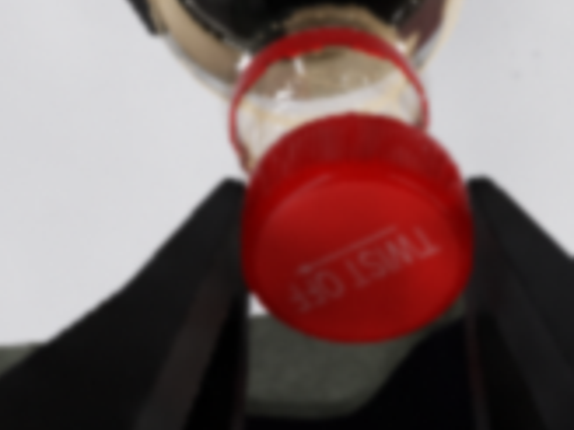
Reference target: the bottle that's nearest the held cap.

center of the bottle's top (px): (337,177)
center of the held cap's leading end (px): (355,206)
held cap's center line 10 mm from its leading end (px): (357,253)
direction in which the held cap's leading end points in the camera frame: [-0.02, -0.40, 0.92]
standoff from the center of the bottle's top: 6.6 mm
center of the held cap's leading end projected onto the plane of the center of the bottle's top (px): (350,175)

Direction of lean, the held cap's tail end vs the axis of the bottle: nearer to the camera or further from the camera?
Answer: nearer

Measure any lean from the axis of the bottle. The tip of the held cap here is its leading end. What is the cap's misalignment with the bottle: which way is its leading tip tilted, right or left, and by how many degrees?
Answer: Right, 5 degrees

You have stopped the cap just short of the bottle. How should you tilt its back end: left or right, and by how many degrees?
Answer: Right, 5°
